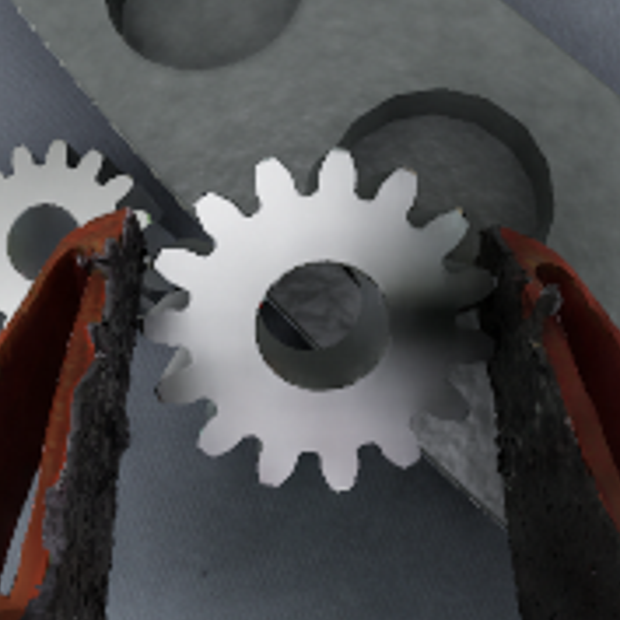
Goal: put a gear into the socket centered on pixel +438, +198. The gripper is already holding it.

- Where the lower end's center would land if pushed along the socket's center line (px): [317, 318]

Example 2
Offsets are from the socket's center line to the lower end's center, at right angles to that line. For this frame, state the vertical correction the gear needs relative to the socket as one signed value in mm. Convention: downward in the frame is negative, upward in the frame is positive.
+21.5 mm

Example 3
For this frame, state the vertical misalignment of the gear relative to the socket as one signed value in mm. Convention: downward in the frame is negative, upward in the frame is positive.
-21.5 mm
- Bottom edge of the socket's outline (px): [448, 315]

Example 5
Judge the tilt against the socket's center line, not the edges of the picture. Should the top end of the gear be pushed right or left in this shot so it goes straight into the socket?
Left.

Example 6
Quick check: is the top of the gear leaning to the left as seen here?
No.
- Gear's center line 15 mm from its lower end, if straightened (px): [304, 287]
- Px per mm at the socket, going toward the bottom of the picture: 5.1

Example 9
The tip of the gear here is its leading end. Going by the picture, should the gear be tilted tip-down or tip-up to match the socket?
tip-down

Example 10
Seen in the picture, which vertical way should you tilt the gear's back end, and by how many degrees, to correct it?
Up, 14°
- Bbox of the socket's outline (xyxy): [319, 89, 554, 314]
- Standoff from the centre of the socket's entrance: 27.4 mm
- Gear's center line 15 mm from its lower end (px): [317, 314]
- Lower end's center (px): [309, 300]
